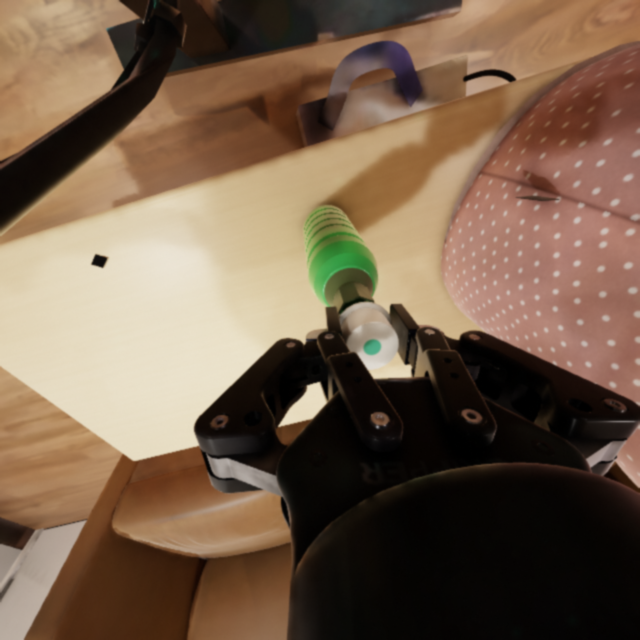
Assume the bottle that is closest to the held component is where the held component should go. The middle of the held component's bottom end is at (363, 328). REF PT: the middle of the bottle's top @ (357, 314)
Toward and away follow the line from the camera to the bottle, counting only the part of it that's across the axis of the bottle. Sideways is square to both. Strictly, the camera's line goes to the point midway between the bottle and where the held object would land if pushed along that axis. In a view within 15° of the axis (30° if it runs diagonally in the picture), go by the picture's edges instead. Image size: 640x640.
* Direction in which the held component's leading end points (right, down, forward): [-0.07, -0.41, 0.91]
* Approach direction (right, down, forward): [-0.09, -0.57, 0.82]
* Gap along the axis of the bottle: 19 mm
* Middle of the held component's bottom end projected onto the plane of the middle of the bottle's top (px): (356, 311)
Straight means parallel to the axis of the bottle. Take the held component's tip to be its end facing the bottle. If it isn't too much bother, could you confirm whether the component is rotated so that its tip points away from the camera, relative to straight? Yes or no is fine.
Yes
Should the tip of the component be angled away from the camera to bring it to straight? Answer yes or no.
no
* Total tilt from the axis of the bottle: 11°
